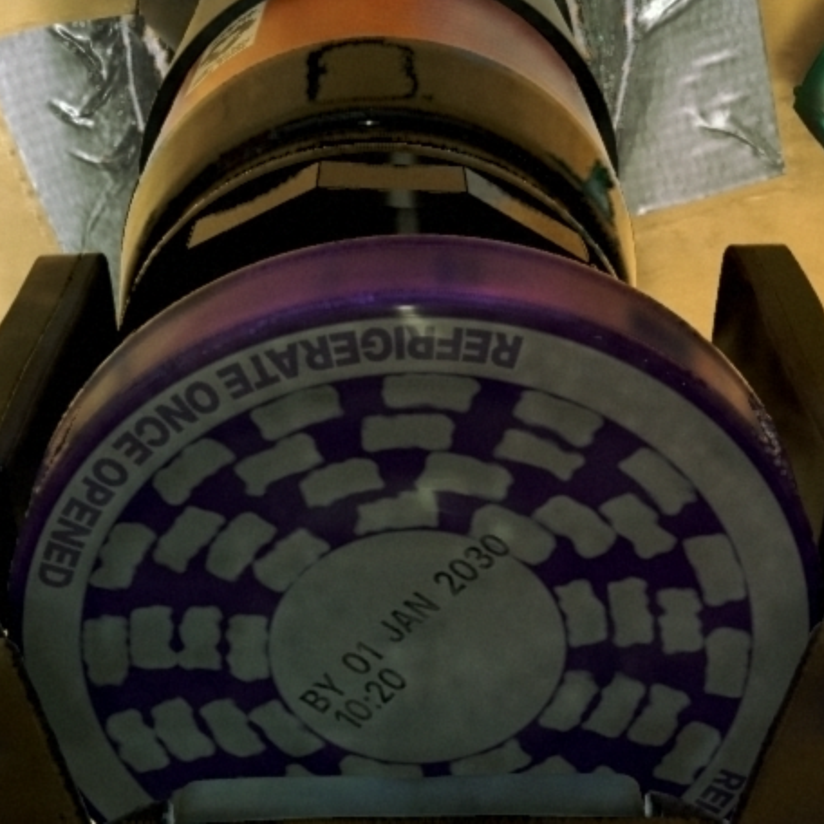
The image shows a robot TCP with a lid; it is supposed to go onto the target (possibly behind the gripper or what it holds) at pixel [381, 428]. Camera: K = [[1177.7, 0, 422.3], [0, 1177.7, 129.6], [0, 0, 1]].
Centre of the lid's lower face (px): (416, 580)
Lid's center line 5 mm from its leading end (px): (416, 623)
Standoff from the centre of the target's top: 29.4 mm
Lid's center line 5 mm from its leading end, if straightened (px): (417, 624)
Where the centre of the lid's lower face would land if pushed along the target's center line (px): (410, 389)
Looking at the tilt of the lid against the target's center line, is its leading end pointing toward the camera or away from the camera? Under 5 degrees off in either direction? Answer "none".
none
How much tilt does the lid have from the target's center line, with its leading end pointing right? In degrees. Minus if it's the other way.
1
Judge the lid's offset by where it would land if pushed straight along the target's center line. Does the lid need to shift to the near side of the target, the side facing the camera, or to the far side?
far
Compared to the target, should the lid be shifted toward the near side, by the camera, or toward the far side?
Toward the far side, 5.0 mm.
